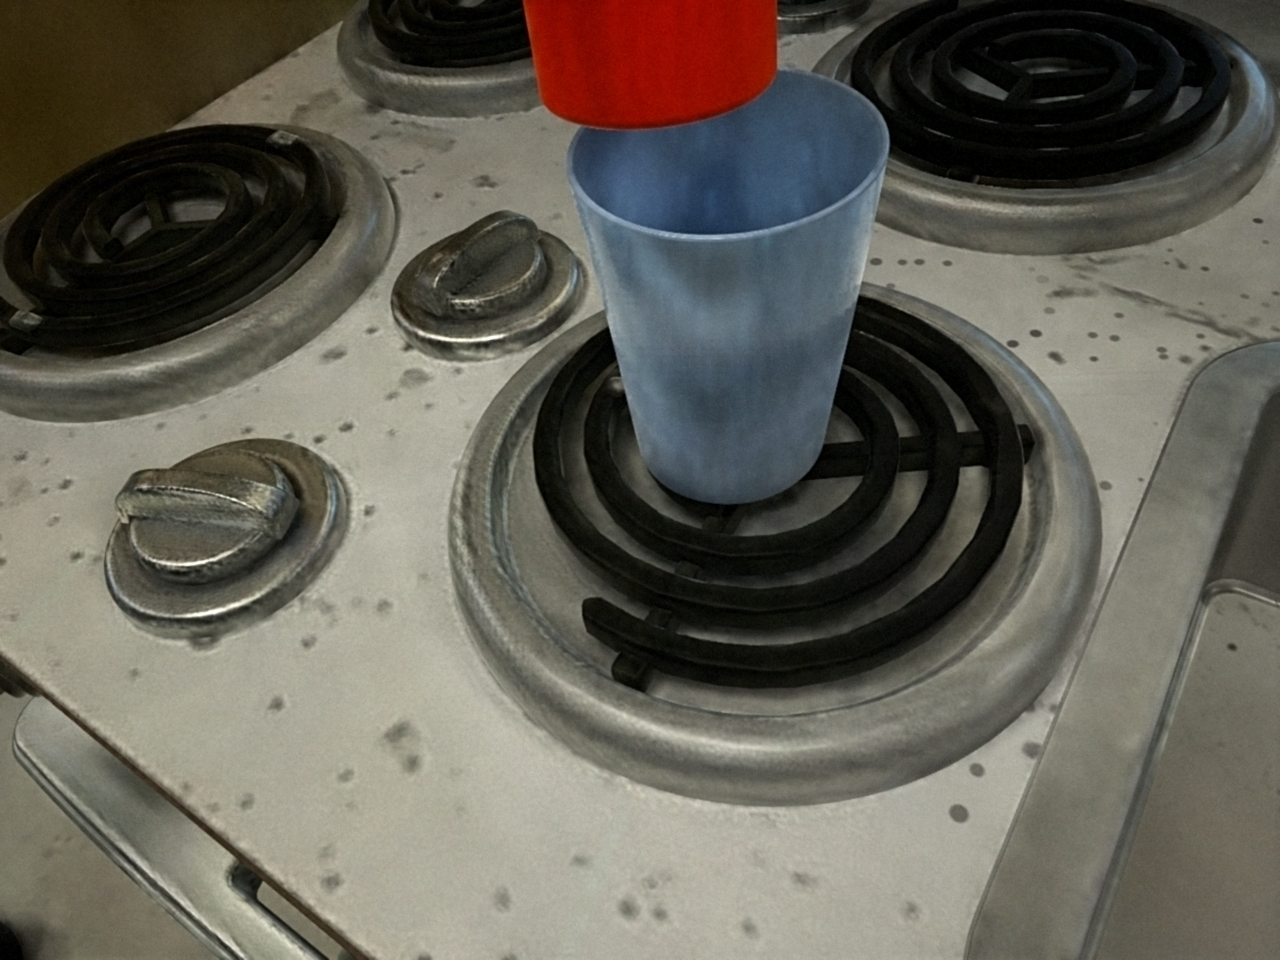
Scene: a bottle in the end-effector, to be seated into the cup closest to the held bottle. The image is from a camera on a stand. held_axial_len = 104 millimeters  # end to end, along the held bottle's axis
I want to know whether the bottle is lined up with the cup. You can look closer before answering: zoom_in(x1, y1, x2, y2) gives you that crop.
zoom_in(420, 0, 1100, 680)
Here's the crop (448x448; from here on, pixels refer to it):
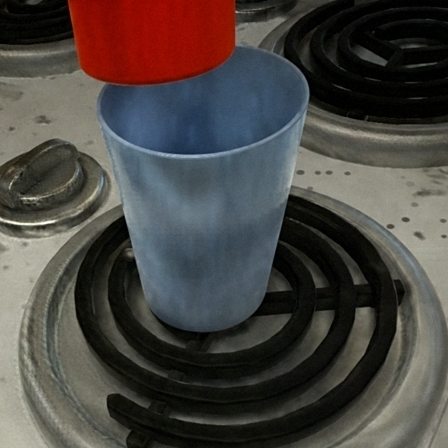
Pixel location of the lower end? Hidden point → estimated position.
[157, 58]
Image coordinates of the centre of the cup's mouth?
[201, 94]
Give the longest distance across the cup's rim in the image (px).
203
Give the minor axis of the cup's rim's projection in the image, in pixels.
109
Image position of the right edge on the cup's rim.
[304, 83]
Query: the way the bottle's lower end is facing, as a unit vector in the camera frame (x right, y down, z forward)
[0.11, 0.75, 0.66]
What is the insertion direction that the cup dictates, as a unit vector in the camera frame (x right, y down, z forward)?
[0.12, 0.63, 0.76]
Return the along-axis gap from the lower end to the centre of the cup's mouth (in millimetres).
10.6
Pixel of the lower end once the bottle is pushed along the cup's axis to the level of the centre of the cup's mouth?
[161, 103]
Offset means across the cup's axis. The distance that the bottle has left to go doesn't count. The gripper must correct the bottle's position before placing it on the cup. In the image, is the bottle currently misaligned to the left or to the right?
To the left
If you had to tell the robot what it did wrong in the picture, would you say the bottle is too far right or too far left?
I'd say it's too far left.
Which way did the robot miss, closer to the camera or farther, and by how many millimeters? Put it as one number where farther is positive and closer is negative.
-1.8 mm
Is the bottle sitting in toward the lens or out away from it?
in
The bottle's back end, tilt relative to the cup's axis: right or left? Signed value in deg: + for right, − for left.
1
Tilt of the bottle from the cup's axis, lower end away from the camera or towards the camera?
towards
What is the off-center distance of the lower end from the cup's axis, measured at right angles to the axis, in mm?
9.2
